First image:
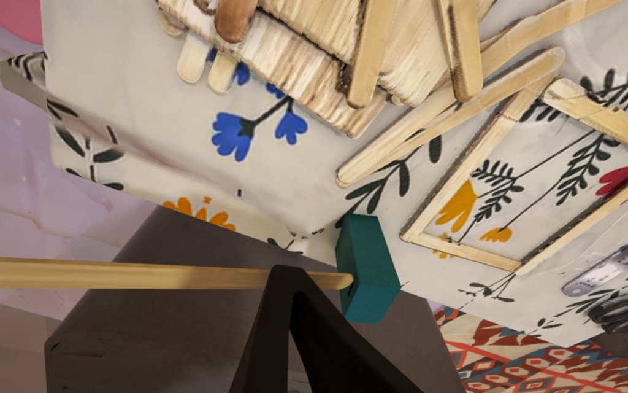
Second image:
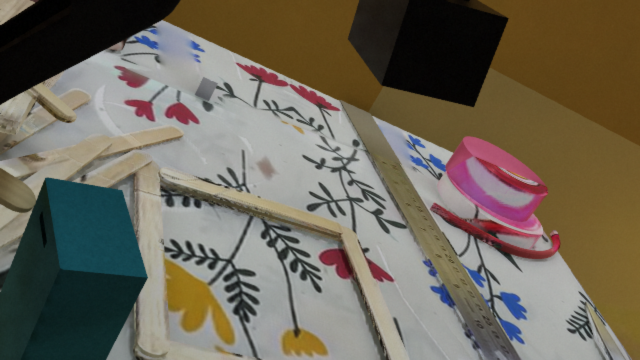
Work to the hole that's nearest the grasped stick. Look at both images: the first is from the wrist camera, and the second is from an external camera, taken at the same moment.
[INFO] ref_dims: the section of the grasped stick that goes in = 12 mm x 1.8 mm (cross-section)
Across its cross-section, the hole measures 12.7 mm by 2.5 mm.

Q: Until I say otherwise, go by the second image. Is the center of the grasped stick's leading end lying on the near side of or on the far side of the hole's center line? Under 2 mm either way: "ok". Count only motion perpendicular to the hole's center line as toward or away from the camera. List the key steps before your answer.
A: The second image: leading end at [33, 206], hole at [43, 229]
The first image: leading end at [351, 281], hole at [350, 289]
Let g be the gap along the axis, d the offset away from the second image's camera, and s the offset downward in the second image
s ≈ -5.6 mm
In the second image it looks 3.3 mm out along the axis: 0.97 g + 0.25 d = 3.3
In the first image it looks -3.6 mm across the axis (down is positive): -0.95 d - 0.3 s = -3.6
Solving: g = 2.0 mm, d = 5.6 mm
=> far side
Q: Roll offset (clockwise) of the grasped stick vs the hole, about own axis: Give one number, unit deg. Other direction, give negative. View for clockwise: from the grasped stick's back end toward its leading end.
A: 0
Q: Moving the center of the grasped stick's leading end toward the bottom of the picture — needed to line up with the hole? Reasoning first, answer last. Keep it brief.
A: Leading end at [33, 206], hole at [43, 229]
Gap along the axis ≈ 2.0 mm
Pushed straight in, it lands at [41, 207]
Its miss has a component of 21.4 px toward the top of the picture
Scale that way ≈ 3.8 px/mm
Offset = 21.4 / 3.8 = 5.6 mm
=> yes
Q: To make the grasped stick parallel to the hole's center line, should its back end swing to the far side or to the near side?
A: near side
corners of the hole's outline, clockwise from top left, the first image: [353, 280], [354, 284], [348, 297], [347, 293]
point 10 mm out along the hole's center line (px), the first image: [332, 287]
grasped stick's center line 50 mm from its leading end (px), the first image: [260, 279]
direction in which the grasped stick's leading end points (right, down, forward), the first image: [0.84, 0.19, 0.51]
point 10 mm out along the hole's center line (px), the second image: [2, 223]
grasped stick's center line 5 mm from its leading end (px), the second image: [17, 195]
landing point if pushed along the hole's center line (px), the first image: [354, 282]
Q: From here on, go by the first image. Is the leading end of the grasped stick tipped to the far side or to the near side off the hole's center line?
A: far side
